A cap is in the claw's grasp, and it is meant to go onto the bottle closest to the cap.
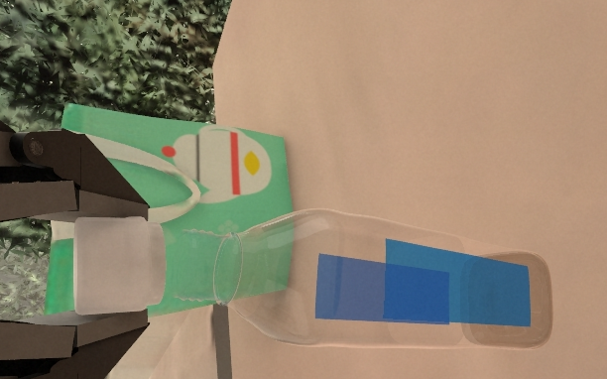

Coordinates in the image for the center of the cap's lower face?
[157, 262]
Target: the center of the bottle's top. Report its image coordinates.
[184, 263]
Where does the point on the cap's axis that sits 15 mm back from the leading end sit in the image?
[109, 264]
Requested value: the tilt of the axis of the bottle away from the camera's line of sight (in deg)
77
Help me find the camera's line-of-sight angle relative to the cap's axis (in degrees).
79
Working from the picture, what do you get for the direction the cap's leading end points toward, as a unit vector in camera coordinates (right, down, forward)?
[0.82, 0.00, 0.57]
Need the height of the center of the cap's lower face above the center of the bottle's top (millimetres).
10
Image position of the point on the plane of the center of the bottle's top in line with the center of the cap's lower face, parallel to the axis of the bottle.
[186, 266]
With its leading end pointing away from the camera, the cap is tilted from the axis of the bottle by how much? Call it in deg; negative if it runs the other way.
0
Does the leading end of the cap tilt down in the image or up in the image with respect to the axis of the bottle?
Up
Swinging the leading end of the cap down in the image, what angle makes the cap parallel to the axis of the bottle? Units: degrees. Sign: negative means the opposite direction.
9
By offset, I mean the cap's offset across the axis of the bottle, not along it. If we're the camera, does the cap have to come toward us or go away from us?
away from us
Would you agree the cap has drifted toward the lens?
Yes
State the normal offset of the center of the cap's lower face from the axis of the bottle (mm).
3
